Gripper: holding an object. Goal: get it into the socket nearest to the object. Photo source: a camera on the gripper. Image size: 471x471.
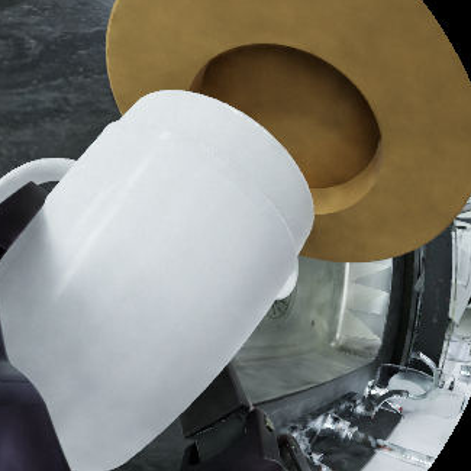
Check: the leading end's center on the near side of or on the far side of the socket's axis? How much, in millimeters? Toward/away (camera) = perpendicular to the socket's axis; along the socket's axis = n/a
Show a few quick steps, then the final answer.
Leading end at x=219, y=172, socket at x=279, y=144
Gap along the axis ≈ 17.8 mm
Pushed straight in, it lands at x=238, y=138
Its miss has a component of 14.1 px to the far side
Scale that way ≈ 2.03 px/mm
Offset = 14.1 / 2.03 = 6.9 mm
Answer: far side, 6.9 mm
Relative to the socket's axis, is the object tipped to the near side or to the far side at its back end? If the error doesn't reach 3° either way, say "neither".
far side
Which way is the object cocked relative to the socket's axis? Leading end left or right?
right
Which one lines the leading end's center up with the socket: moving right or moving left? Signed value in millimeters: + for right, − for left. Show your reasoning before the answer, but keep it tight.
Leading end at x=219, y=172, socket at x=279, y=144
Gap along the axis ≈ 17.8 mm
Pushed straight in, it lands at x=238, y=138
Its miss has a component of 40.2 px left
Scale that way ≈ 2.89 px/mm
Offset = 40.2 / 2.89 = 13.9 mm
Answer: 13.9
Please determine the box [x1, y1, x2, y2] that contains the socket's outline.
[187, 43, 382, 214]
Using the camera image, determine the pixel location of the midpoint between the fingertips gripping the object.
x=117, y=276
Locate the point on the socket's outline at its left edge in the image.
x=186, y=101
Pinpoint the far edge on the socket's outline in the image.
x=249, y=196
